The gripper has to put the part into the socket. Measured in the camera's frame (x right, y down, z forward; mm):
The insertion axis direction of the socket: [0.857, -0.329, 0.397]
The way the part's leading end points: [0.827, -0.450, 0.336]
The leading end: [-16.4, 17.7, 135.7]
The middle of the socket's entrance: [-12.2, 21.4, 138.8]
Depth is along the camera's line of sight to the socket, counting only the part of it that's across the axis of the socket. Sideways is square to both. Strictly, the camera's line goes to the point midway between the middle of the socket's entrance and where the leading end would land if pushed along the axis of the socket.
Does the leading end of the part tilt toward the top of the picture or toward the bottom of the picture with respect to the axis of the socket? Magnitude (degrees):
Up, 7°
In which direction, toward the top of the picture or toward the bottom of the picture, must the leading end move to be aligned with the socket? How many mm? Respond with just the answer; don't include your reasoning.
Down, 5 mm
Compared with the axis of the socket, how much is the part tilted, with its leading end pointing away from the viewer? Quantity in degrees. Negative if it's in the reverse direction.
-4
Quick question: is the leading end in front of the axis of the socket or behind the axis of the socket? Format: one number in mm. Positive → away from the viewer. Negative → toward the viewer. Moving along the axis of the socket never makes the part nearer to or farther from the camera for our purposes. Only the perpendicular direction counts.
-2
